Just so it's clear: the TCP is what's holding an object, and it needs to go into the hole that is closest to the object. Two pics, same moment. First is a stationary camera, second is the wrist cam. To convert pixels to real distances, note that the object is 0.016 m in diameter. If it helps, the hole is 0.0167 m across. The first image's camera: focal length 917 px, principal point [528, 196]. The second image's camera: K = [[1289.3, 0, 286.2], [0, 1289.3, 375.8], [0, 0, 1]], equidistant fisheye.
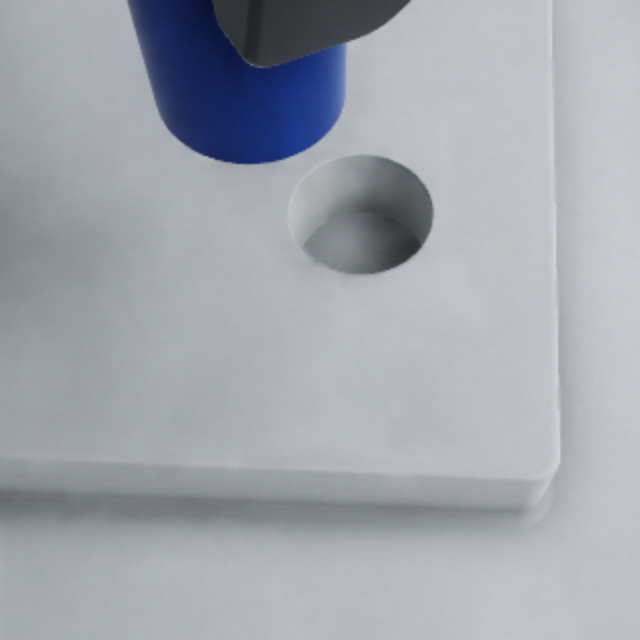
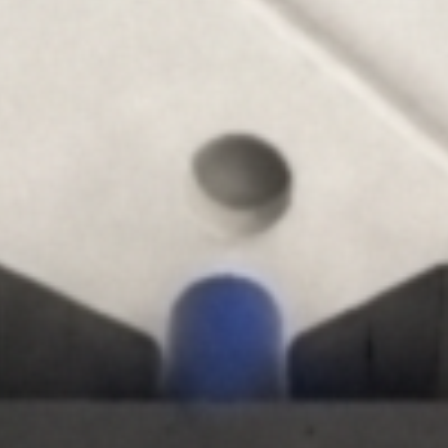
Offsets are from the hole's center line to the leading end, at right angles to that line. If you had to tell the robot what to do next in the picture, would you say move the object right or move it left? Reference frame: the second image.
I'd say move it left.

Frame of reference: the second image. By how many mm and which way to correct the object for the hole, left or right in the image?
2 mm left

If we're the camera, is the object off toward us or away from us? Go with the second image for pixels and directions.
away from us

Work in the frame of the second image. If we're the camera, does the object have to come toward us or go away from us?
toward us

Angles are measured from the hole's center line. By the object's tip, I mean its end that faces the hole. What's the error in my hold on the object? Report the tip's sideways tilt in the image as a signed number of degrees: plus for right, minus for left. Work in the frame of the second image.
-3°

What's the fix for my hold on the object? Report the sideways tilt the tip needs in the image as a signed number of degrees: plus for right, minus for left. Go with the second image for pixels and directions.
3°
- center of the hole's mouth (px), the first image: [362, 211]
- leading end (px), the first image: [252, 89]
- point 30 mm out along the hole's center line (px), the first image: [359, 39]
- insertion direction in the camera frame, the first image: [-0.14, 0.55, 0.83]
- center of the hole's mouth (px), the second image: [237, 186]
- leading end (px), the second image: [225, 327]
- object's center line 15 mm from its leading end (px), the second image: [224, 374]
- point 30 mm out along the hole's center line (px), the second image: [224, 252]
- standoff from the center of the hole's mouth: 30 mm
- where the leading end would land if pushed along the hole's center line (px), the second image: [238, 252]
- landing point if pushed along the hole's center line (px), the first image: [280, 257]
